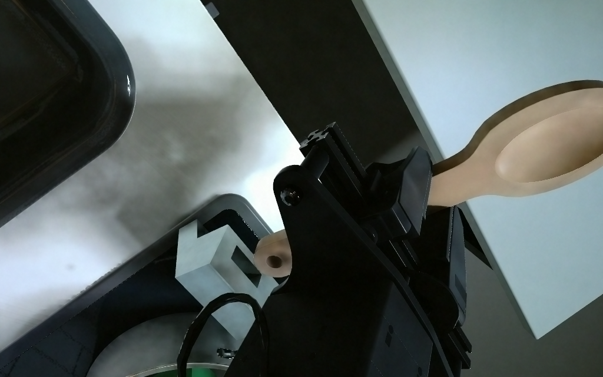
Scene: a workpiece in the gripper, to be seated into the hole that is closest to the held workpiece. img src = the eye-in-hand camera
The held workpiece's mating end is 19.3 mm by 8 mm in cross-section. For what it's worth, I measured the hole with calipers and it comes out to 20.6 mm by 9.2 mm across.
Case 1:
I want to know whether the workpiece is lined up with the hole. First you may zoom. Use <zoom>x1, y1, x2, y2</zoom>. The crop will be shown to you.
<zoom>190, 220, 290, 320</zoom>
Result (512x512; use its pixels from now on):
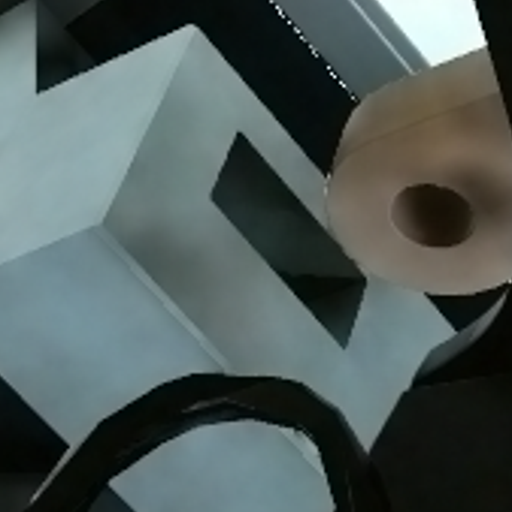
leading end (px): (354, 221)
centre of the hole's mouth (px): (291, 240)
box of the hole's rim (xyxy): [208, 128, 368, 351]
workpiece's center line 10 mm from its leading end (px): (443, 184)
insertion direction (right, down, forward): [-0.83, 0.39, 0.40]
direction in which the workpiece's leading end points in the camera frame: [-0.83, 0.40, 0.39]
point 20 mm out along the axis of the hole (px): (472, 169)
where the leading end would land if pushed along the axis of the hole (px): (306, 240)

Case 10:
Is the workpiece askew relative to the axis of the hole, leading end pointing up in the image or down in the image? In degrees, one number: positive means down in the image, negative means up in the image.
+1

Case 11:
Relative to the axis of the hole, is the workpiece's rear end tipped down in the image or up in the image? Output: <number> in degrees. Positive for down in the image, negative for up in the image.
-1

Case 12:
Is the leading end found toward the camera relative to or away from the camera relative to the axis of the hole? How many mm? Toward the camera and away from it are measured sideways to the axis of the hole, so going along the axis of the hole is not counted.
away, 2.1 mm

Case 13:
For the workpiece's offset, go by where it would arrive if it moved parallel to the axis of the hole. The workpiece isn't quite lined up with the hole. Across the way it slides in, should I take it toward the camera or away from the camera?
toward

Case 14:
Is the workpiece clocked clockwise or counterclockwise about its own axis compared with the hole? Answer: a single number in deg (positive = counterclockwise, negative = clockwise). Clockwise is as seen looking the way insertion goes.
0
